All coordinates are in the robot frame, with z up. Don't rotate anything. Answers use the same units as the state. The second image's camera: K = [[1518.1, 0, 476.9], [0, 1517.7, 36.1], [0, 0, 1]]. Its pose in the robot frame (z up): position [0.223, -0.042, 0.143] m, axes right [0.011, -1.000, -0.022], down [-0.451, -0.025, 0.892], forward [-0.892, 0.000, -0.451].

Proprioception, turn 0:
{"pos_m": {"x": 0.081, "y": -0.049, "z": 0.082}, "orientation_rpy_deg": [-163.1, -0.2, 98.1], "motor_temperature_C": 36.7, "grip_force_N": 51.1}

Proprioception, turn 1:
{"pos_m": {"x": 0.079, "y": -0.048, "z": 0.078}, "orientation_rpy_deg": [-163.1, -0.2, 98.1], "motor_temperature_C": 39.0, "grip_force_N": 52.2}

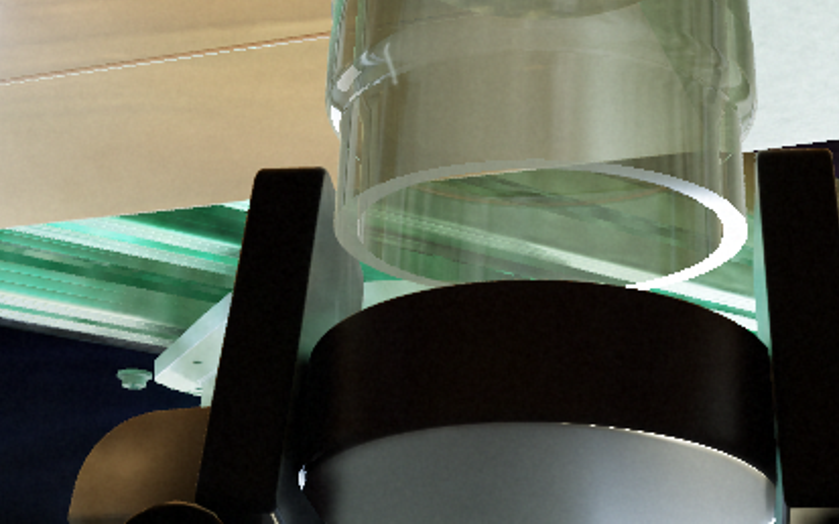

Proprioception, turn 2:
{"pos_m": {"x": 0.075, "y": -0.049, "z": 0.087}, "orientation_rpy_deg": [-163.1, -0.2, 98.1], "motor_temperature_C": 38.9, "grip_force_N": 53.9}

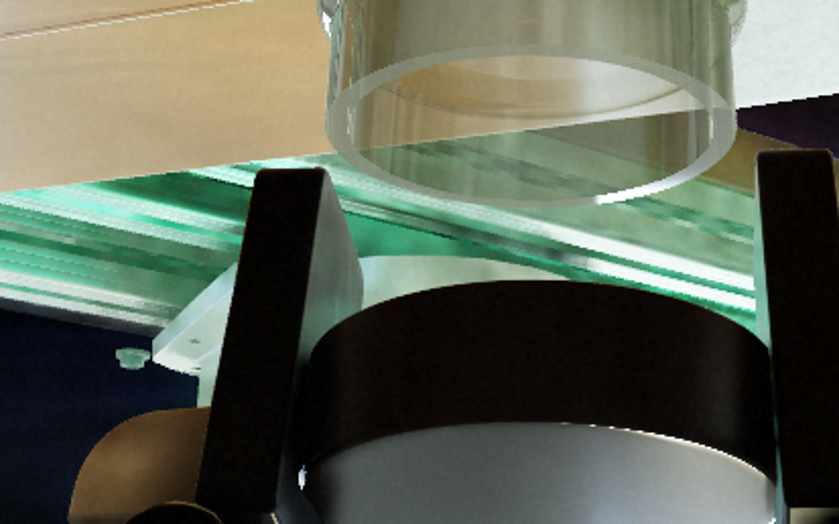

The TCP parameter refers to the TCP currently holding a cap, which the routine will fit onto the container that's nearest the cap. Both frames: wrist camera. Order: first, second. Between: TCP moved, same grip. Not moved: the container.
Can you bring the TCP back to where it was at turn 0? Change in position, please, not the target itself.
{"x": 0.006, "y": 0.000, "z": -0.005}
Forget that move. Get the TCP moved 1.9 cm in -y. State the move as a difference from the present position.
{"x": 0.000, "y": -0.019, "z": 0.000}
